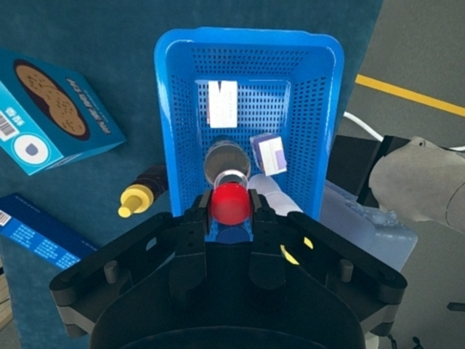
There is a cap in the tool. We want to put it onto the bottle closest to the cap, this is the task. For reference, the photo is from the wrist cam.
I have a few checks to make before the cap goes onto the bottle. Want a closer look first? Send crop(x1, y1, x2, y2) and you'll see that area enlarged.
crop(170, 160, 270, 260)
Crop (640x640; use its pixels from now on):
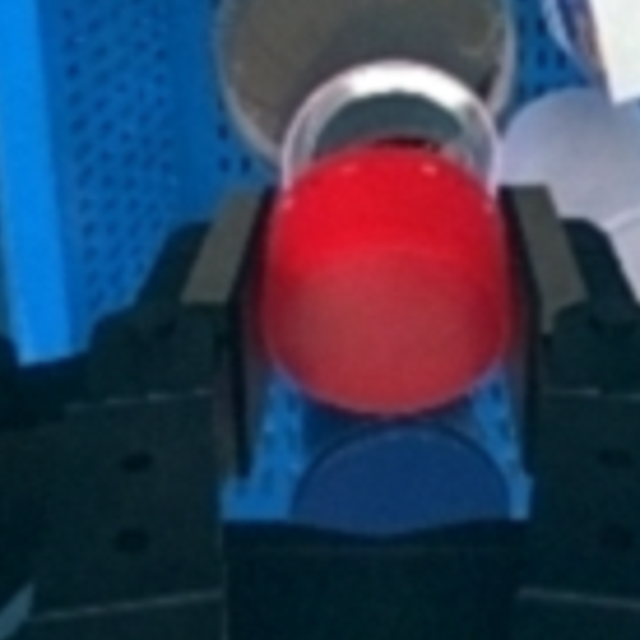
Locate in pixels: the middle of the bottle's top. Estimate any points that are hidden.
(402, 210)
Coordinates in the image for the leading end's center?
(386, 241)
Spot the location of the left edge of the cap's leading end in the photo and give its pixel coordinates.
(271, 255)
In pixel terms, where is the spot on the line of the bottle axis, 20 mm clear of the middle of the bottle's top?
(416, 276)
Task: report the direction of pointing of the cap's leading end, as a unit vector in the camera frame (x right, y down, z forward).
[-0.01, -0.54, 0.84]
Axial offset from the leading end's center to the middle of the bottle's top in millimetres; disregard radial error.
9.1 mm
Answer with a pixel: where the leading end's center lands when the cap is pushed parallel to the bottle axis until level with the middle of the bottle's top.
(381, 213)
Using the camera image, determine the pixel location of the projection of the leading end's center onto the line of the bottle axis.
(408, 238)
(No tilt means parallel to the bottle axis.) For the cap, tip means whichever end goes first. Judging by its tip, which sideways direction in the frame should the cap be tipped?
Left
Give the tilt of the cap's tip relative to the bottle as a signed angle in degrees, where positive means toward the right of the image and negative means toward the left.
+6.7°
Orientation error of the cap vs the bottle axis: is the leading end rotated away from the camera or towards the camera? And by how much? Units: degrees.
towards, 14.1°
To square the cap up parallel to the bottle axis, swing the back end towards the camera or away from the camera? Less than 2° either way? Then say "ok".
towards
